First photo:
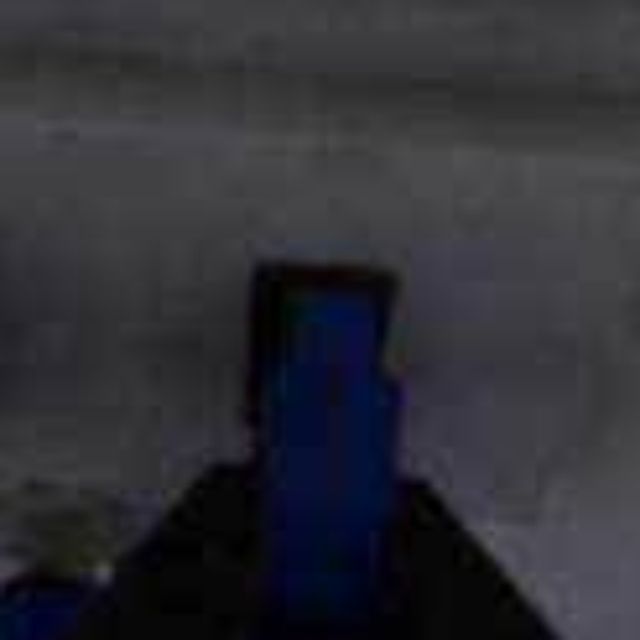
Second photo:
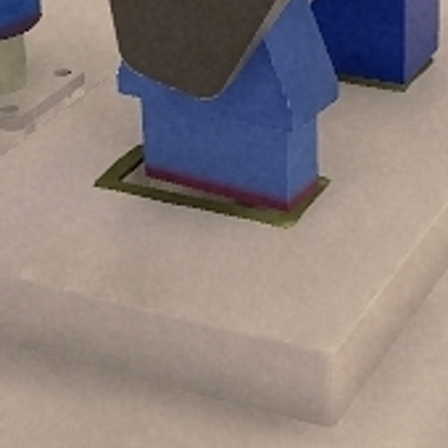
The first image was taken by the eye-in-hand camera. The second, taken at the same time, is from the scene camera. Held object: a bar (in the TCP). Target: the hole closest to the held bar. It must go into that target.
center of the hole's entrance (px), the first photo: (313, 357)
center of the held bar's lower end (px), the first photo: (315, 343)
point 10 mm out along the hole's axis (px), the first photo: (311, 457)
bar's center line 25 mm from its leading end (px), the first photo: (306, 630)
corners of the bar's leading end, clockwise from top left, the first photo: (297, 270), (375, 282), (332, 408), (263, 398)
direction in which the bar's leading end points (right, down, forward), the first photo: [0.07, -0.69, 0.72]
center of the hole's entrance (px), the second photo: (209, 181)
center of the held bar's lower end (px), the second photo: (231, 182)
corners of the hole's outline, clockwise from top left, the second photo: (114, 180), (148, 151), (306, 183), (276, 214)
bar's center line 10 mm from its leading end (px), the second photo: (227, 96)
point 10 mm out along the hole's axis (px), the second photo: (206, 97)
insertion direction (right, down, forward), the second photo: [0.01, 0.89, 0.45]
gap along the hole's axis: 0.5 mm
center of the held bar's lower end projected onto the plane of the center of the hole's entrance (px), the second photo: (231, 185)
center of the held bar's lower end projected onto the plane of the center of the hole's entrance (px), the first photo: (315, 339)

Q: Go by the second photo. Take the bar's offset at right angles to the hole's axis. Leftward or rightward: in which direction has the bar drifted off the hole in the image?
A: Rightward

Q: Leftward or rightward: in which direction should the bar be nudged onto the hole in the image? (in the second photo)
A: Leftward

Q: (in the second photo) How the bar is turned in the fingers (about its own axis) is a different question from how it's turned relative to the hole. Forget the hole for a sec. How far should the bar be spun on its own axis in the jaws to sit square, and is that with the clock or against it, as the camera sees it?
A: 6 degrees against the clock

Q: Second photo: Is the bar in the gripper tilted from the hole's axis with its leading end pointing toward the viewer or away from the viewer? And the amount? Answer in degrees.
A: toward, 1 degree

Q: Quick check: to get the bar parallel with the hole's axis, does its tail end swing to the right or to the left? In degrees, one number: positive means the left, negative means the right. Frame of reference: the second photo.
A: 0

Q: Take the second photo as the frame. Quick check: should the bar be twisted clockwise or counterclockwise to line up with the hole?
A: counterclockwise

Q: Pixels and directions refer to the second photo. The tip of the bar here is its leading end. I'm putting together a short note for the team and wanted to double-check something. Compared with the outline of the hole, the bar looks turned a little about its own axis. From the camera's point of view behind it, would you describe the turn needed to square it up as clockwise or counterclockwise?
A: Counterclockwise
